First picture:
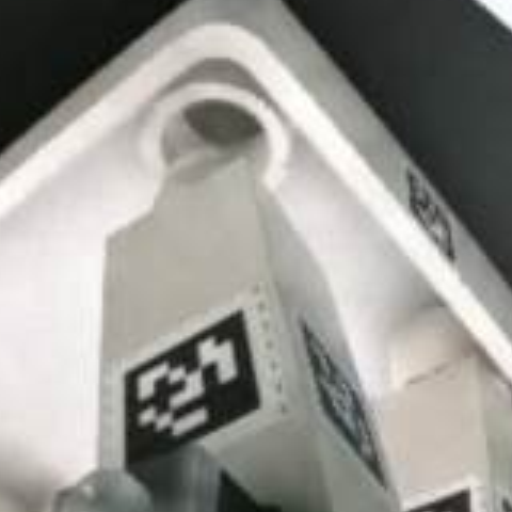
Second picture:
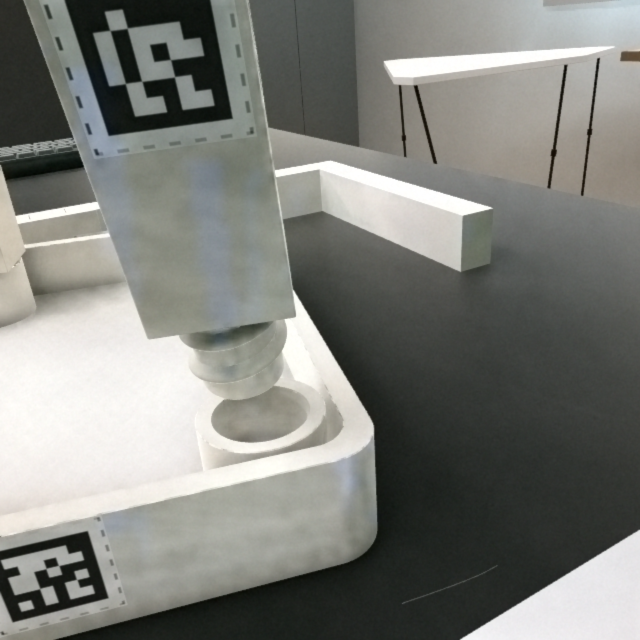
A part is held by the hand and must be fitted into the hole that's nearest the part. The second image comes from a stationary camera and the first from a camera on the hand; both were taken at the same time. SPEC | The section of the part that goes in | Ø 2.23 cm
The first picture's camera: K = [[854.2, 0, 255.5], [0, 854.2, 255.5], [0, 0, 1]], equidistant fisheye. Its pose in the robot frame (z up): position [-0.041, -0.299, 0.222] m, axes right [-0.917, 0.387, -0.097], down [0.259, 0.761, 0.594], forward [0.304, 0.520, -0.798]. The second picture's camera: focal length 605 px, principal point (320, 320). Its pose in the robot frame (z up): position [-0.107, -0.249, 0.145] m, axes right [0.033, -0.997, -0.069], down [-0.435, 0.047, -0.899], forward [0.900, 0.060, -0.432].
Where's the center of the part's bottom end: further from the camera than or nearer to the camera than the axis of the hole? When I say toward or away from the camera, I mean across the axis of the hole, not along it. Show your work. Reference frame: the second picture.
The second picture: leading end at (244, 372), hole at (260, 412)
The first picture: leading end at (207, 188), hole at (215, 149)
Let g be the gap along the axis, d the offset away from the second picture's camera, and s the offset to the right in the second picture
s ≈ -2.6 mm
In the second picture it looks 10.2 mm out along the axis: 0.83 g + 0.55 d + 0.01 s = 10.2
In the first picture it looks 0.4 mm across the axis (right is positive): -0.65 d - 0.76 s = 0.4
Solving: g = 10.7 mm, d = 2.4 mm
So: Further
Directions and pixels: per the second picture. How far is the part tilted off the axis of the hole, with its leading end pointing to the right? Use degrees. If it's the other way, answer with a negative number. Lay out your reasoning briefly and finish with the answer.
Leading end at (244, 372)
50 mm back along its center line: (198, 184)
If it were straight, that would be at (214, 165)
The difference has a component of 17.8 px to the left
At about 5.02 px/mm, that's 17.8 / 5.02 = 3.5 mm
Its back end leans asin(3.5 / 50) = 4° that way, so its leading end points to the right
So: 4
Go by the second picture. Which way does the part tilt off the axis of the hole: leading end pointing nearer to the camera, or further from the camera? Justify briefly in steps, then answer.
If it were straight, the part would be seen about 60° from end-on
It's seen about 48° from end-on
Its back end leans 60 - 48 = 12° nearer to the camera, so its leading end points further from the camera
So: Further
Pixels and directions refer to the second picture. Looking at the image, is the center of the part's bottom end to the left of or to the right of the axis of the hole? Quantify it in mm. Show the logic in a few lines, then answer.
Leading end at (244, 372), hole at (260, 412)
Gap along the axis ≈ 10.7 mm
Pushed straight in, it lands at (249, 408)
Its miss has a component of 10.4 px to the left
Scale that way ≈ 4.02 px/mm
Offset = 10.4 / 4.02 = 2.6 mm
So: Left, 2.6 mm
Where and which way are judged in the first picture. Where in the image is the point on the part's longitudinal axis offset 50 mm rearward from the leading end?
(229, 334)
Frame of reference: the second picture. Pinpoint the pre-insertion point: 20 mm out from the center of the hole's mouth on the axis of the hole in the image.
(250, 341)
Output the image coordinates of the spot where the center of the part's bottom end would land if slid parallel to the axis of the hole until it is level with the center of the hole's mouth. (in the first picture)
(214, 163)
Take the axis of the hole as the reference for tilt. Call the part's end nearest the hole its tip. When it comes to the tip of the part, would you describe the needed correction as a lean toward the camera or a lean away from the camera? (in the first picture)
Toward
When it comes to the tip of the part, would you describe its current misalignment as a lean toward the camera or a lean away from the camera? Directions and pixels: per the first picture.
Away
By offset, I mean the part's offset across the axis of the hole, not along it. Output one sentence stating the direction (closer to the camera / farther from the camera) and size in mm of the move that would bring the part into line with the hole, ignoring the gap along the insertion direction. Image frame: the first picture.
Move it 3.5 mm closer to the camera.
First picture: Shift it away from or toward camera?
Toward
